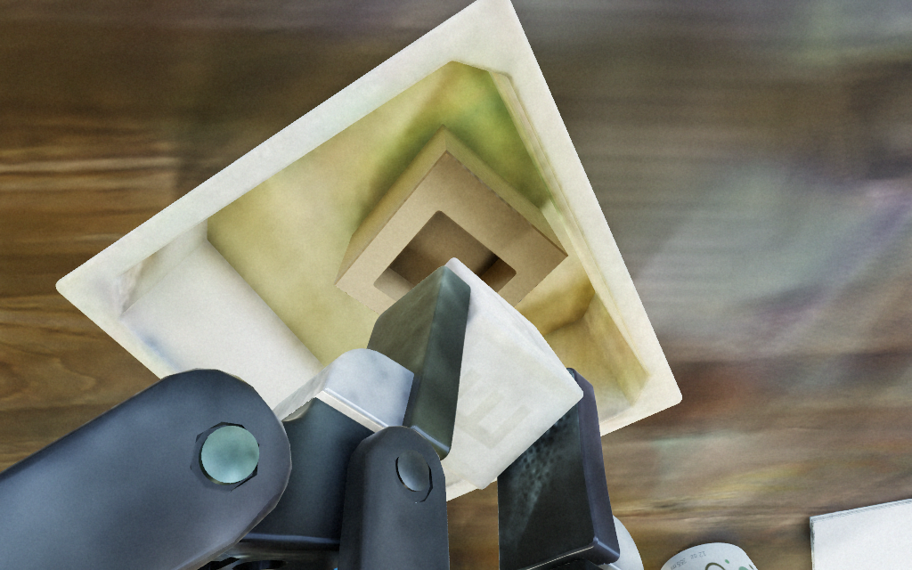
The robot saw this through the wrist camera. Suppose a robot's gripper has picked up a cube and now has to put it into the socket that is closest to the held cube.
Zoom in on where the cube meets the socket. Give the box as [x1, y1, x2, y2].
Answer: [250, 140, 630, 520]
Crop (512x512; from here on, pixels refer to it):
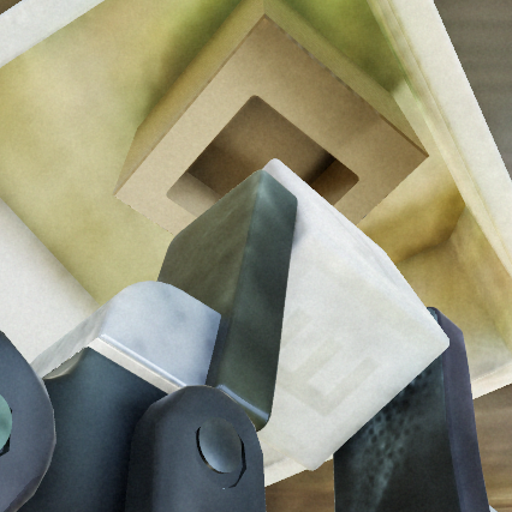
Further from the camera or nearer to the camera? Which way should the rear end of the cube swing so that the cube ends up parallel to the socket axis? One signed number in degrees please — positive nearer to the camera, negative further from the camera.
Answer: -6
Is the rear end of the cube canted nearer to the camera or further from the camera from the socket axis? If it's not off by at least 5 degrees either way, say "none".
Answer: Nearer
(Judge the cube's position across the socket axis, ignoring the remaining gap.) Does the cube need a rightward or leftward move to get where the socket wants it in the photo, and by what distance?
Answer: Leftward, 1.6 mm
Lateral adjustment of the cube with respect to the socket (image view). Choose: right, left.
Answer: Left
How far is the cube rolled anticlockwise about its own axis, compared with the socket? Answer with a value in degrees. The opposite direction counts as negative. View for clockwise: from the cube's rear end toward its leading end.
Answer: -4
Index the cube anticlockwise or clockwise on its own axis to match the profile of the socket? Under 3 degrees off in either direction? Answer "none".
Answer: Anticlockwise
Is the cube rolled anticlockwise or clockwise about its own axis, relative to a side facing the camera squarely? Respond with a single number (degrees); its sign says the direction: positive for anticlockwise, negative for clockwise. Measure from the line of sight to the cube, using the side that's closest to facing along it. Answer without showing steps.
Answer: 28
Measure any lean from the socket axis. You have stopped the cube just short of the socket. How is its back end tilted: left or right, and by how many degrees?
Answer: Right, 8°
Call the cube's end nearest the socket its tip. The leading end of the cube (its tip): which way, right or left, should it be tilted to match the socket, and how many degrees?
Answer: Right, 8°
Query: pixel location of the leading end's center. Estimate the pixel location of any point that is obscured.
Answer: [276, 263]
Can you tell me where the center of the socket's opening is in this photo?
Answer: [262, 186]
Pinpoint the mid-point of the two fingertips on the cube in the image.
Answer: [317, 281]
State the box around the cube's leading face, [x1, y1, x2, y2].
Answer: [159, 154, 386, 357]
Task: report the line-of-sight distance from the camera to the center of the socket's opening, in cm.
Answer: 14.2 cm
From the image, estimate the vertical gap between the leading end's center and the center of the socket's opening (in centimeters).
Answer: 3.05 cm
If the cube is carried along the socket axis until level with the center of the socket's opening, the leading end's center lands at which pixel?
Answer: [269, 185]
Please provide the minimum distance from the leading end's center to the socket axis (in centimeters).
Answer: 0.16 cm
